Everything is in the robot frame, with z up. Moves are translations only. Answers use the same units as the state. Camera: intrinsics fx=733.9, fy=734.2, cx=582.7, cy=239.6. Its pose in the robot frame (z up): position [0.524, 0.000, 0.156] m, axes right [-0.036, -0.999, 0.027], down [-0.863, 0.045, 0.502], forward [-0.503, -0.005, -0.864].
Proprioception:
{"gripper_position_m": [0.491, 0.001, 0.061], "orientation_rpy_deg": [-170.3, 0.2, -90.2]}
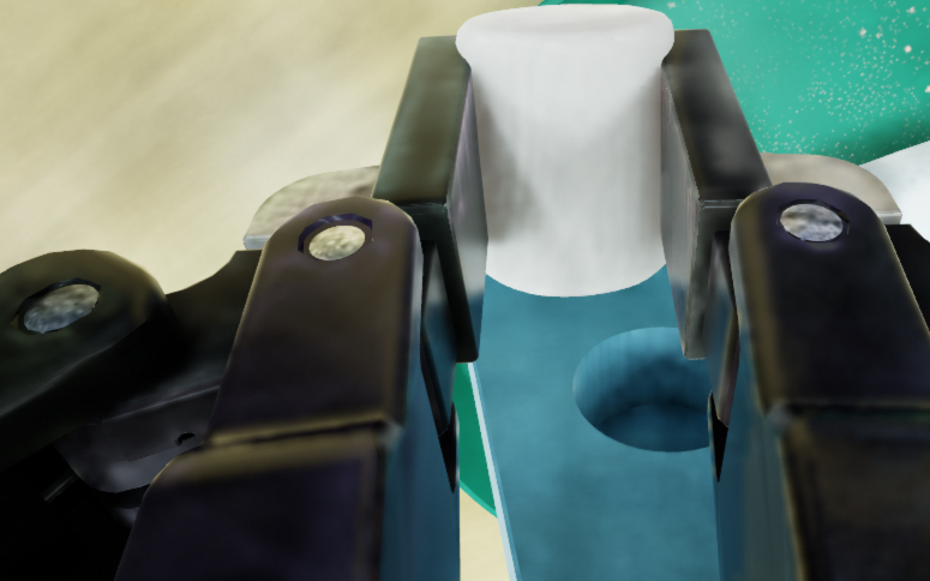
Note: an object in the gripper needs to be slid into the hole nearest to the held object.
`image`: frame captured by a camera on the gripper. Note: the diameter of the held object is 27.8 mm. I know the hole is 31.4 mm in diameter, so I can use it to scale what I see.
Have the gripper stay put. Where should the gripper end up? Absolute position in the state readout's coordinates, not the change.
[0.491, 0.001, 0.061]

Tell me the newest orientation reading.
[-170.3, 0.2, -90.2]

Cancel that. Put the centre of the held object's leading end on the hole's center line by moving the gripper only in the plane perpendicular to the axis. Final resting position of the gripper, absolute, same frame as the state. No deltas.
[0.491, -0.013, 0.053]
